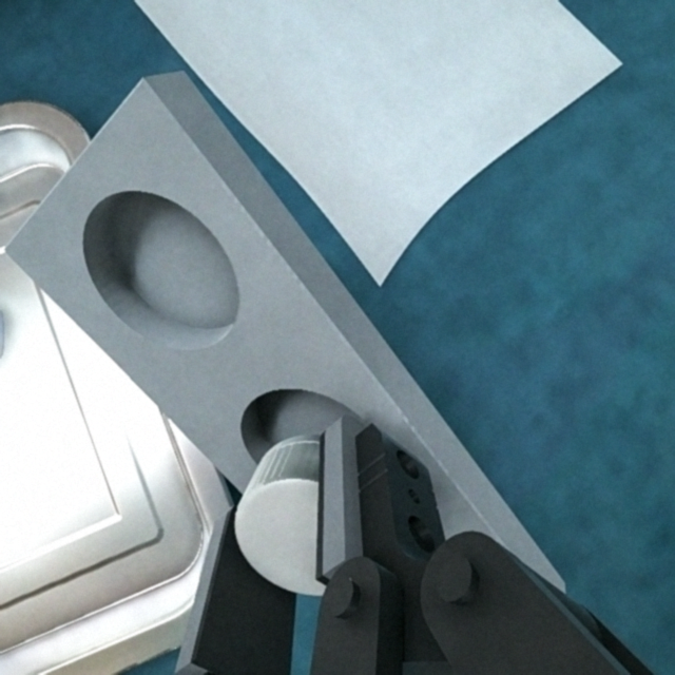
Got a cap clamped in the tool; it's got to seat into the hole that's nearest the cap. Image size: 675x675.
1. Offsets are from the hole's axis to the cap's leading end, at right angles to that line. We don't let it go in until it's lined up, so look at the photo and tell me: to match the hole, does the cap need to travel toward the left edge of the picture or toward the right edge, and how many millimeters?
Toward the left edge, 6.6 mm

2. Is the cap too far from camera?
Yes

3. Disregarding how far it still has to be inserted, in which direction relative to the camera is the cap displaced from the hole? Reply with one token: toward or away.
away

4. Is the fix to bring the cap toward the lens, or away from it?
Toward the lens, 2.7 mm.

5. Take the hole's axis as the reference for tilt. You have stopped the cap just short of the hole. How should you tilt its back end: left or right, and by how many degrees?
Left, 2°

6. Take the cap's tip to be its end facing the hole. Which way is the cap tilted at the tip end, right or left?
Left

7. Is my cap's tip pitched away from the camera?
Yes.

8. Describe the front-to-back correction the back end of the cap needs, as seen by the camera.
Leaning away from the camera
